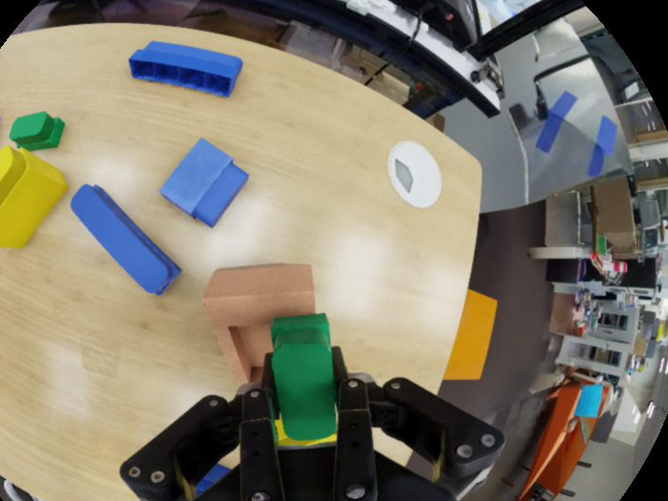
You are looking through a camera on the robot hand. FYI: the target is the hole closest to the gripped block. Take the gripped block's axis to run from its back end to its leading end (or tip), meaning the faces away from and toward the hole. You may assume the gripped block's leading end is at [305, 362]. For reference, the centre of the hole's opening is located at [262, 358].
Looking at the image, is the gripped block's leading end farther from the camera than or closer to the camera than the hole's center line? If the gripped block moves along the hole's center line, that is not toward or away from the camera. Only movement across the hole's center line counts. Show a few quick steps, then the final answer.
Leading end at [305, 362], hole at [262, 358]
Gap along the axis ≈ 15.5 mm
Pushed straight in, it lands at [303, 344]
Its miss has a component of 14.8 px closer to the camera
Scale that way ≈ 0.94 px/mm
Offset = 14.8 / 0.94 = 15.7 mm
Answer: closer
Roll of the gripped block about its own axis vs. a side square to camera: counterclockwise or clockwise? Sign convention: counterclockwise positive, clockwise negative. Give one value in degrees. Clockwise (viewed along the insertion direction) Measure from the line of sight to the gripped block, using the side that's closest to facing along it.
4
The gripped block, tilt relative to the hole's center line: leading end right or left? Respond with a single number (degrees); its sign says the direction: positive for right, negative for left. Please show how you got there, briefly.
Leading end at [305, 362]
30 mm back along its center line: [305, 388]
If it were straight, that would be at [307, 404]
The difference has a component of 3.2 px left
At about 1.87 px/mm, that's 3.2 / 1.87 = 1.7 mm
Its back end leans asin(1.7 / 30) = 3° that way, so its leading end points right
Answer: 3
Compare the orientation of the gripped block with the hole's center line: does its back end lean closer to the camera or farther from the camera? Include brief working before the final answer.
If it were straight, the gripped block would be seen about 52° from end-on
It's seen about 27° from end-on
Its back end leans 52 - 27 = 25° closer to the camera, so its leading end points farther from the camera
Answer: closer
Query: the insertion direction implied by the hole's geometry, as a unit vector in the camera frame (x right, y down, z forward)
[-0.06, -0.54, 0.84]
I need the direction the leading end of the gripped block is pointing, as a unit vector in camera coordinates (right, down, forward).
[-0.04, -0.13, 0.99]
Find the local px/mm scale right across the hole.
1.4
